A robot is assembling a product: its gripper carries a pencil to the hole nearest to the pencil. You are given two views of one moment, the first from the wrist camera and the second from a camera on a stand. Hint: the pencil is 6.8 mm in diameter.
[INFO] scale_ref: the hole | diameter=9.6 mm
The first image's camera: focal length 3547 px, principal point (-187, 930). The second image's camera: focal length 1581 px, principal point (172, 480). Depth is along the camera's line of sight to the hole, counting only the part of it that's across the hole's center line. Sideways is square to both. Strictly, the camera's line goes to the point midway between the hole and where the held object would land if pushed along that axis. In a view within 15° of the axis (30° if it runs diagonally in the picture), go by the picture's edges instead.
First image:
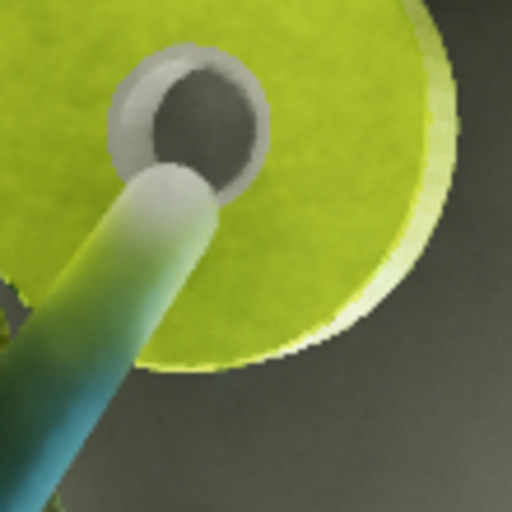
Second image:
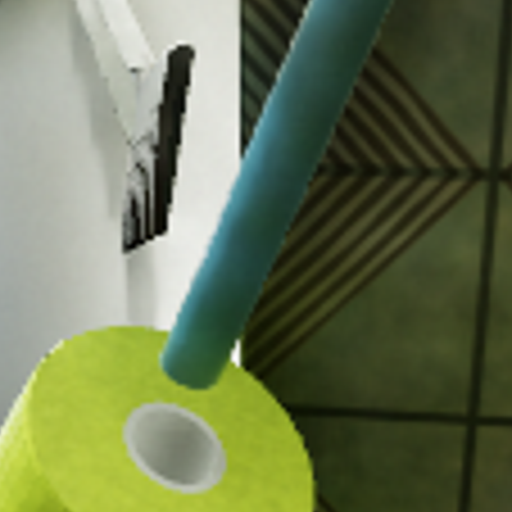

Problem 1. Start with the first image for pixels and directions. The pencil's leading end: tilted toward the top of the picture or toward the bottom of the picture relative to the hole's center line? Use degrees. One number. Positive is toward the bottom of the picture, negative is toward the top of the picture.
-13.7
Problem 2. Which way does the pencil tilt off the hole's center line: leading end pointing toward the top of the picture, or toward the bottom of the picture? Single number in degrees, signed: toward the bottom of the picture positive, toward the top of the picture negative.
-13.7
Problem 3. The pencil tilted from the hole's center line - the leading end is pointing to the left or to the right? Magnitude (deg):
left, 0.6 degrees
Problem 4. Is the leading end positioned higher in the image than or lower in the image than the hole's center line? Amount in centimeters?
lower, 0.5 cm
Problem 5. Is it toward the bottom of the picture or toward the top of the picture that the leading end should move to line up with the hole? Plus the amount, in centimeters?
up, 0.5 cm
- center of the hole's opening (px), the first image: (188, 129)
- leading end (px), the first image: (171, 209)
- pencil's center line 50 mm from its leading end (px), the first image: (21, 427)
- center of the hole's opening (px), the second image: (175, 446)
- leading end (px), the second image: (186, 375)
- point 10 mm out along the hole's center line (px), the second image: (216, 388)
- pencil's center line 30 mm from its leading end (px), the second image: (298, 122)
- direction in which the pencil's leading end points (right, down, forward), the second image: [-0.34, 0.75, 0.57]
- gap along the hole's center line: 0.5 cm
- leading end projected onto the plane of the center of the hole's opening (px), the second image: (166, 405)
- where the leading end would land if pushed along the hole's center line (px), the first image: (184, 209)
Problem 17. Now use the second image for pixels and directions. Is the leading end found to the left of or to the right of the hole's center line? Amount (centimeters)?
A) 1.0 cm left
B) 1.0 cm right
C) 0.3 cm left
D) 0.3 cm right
C
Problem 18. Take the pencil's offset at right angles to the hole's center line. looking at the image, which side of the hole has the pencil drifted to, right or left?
left
